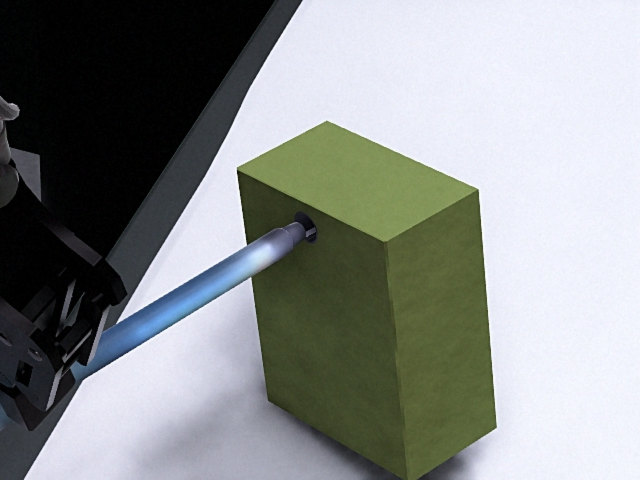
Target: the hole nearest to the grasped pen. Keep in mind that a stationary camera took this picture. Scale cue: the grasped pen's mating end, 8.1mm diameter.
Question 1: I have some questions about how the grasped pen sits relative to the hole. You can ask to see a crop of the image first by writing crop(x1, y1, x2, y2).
crop(200, 150, 340, 290)
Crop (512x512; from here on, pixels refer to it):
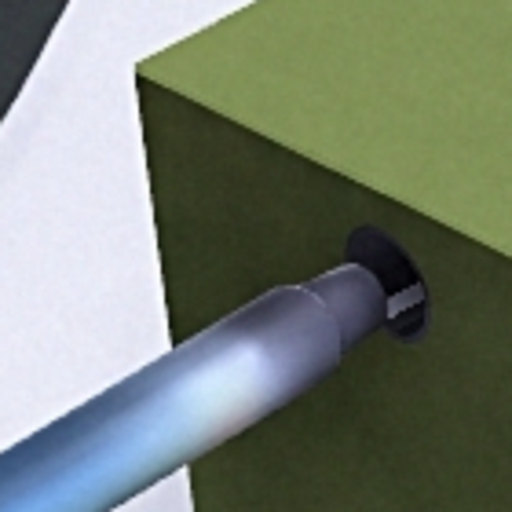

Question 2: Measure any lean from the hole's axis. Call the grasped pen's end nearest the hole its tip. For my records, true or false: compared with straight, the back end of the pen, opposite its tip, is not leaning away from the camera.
True

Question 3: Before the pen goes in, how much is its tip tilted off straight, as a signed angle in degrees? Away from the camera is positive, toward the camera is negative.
+6.9°

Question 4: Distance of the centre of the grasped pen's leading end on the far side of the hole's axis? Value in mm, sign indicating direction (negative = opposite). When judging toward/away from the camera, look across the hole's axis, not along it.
1

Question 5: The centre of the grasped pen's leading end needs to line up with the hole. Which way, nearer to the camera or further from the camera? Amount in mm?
1 mm nearer

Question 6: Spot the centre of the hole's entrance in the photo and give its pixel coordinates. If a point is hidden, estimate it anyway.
(387, 284)

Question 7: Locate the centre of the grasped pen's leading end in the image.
(361, 296)

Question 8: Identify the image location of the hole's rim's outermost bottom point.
(415, 334)

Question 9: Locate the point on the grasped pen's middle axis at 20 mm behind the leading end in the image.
(184, 403)

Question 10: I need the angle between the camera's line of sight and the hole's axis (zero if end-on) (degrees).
58.2

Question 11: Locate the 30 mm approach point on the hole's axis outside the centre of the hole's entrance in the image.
(91, 447)

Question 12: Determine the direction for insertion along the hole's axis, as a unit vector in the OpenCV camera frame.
[0.74, -0.41, 0.53]

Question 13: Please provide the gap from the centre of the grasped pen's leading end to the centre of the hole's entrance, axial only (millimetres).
2

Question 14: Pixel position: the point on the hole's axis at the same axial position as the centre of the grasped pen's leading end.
(365, 296)
